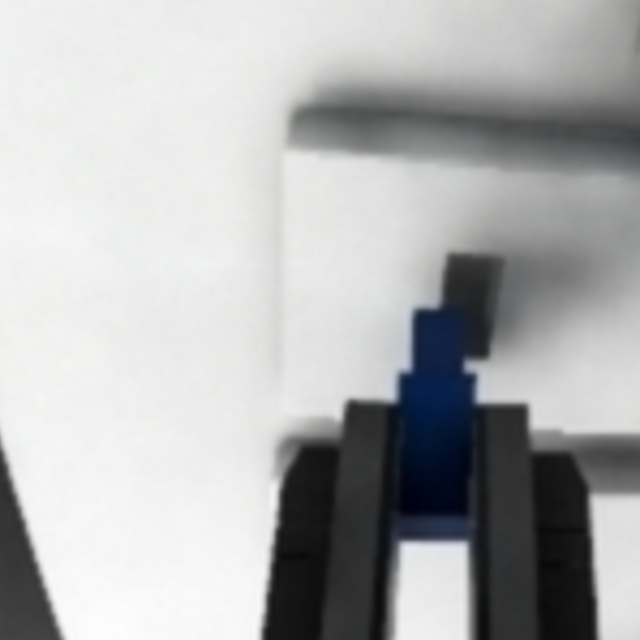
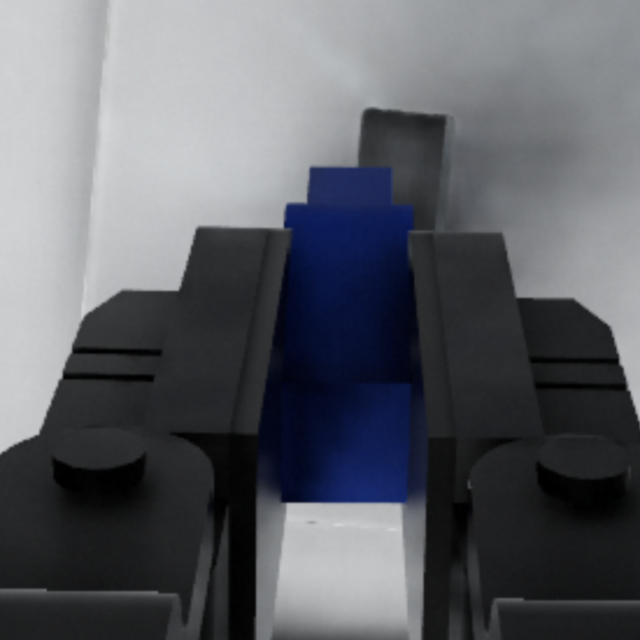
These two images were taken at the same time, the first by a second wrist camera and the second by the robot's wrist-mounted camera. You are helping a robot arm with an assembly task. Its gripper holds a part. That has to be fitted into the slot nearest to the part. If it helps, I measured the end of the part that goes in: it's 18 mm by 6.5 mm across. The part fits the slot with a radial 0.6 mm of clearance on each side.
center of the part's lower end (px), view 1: x=439, y=343
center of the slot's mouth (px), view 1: x=468, y=309
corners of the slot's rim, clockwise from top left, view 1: x=446, y=253, x=506, y=256, x=488, y=360, x=433, y=357
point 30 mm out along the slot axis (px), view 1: x=472, y=492
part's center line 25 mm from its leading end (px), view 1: x=434, y=521
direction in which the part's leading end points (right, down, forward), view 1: [0.03, -0.78, 0.62]
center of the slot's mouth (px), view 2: x=397, y=231
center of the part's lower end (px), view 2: x=350, y=270
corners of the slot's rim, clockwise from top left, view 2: x=362, y=107, x=456, y=116, x=431, y=352, x=339, y=344
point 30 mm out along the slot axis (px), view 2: x=411, y=315
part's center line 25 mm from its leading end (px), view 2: x=345, y=435
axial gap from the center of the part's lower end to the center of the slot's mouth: 3.9 mm
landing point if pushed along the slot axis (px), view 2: x=349, y=260
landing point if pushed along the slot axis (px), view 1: x=439, y=322
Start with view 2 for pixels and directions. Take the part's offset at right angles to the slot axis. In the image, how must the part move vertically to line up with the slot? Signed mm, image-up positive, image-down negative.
+2.4 mm
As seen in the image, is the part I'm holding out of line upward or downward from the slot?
downward
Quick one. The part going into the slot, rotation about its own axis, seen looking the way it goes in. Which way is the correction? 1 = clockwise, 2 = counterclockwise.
1
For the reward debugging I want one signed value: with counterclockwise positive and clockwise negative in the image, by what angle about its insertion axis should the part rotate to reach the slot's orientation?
-5°
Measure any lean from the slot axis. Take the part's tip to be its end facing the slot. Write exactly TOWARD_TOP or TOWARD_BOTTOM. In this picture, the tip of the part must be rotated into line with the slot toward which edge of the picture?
TOWARD_BOTTOM
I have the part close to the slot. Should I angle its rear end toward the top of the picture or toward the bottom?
Top
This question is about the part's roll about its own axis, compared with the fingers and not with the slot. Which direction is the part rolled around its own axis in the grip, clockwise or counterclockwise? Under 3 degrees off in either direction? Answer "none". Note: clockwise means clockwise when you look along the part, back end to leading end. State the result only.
none
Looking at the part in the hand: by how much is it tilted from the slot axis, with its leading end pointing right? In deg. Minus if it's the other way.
1
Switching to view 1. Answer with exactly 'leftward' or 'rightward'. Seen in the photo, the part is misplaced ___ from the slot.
leftward
